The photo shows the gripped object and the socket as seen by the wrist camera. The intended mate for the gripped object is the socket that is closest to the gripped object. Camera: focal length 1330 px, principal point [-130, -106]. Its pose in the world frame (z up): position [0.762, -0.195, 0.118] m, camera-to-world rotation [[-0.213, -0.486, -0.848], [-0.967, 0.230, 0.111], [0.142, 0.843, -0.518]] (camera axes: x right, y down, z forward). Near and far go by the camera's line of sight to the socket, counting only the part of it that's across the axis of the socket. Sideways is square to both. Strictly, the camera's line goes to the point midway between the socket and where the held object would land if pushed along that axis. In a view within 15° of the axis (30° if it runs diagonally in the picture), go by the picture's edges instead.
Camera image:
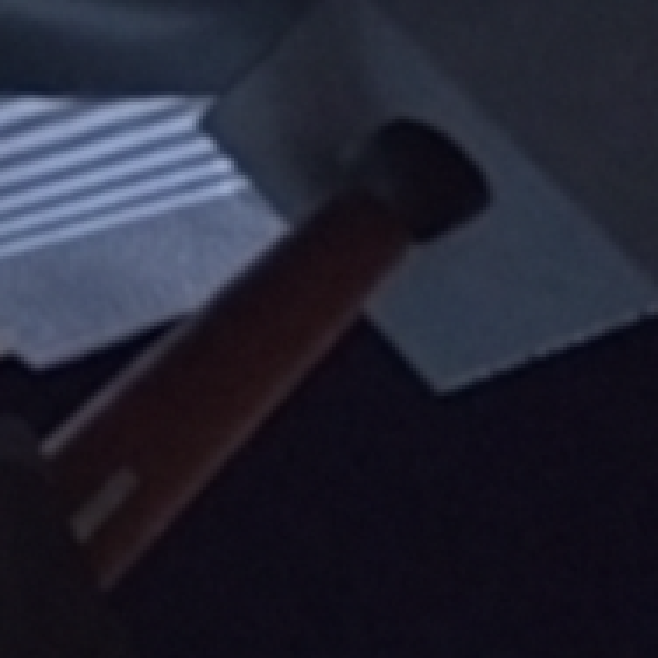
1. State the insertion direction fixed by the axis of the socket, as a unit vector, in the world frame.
[-0.31, -0.79, -0.52]
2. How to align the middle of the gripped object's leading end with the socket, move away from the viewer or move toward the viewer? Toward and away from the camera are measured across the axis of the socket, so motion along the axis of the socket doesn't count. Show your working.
Leading end at [350, 239], socket at [415, 178]
Gap along the axis ≈ 3.2 mm
Pushed straight in, it lands at [365, 223]
Its miss has a component of 66.7 px away from the viewer
Scale that way ≈ 4.9 px/mm
Offset = 66.7 / 4.9 = 13.6 mm
Answer: toward
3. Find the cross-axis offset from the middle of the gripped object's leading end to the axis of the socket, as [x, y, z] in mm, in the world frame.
[12.8, -4.6, -0.7]
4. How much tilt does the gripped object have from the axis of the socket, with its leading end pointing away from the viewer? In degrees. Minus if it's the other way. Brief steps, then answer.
If it were straight, the gripped object would be seen about 57° from end-on
It's seen about 35° from end-on
Its rear end leans 57 - 35 = 22° toward the viewer, so its leading end points away from the viewer
Answer: 22
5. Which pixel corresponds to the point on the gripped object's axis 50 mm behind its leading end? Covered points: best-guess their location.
[137, 449]
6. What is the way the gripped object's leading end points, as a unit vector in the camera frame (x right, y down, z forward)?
[0.66, -0.21, 0.72]
